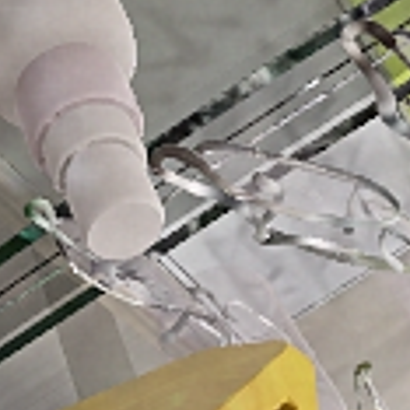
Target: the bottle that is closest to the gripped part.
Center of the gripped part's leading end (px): (216, 318)
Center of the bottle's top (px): (125, 231)
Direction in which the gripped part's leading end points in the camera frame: [-0.37, -0.54, 0.75]
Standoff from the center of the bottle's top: 22.6 mm
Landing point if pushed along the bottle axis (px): (163, 202)

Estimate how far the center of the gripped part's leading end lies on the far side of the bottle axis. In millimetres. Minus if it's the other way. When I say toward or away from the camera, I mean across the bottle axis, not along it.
-2.5

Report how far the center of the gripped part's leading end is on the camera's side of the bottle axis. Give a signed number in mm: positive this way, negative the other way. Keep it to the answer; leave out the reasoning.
2.5

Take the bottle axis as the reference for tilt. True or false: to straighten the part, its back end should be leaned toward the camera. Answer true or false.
false

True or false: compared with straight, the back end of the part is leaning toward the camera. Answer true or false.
true
